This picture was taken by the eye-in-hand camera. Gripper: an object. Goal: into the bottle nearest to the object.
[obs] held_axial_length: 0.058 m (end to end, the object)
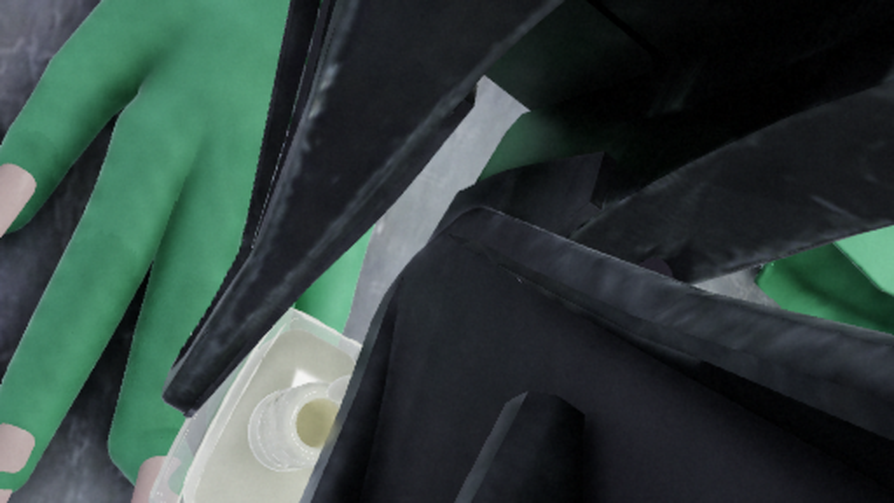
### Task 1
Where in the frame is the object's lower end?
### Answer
[335, 389]
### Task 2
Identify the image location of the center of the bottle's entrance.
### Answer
[320, 422]
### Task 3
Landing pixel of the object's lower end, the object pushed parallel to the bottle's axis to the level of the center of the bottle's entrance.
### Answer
[313, 396]
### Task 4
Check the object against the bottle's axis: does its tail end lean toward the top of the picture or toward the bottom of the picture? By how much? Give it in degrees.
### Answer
7° down
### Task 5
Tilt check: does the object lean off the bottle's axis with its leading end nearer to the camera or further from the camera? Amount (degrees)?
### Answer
2° nearer
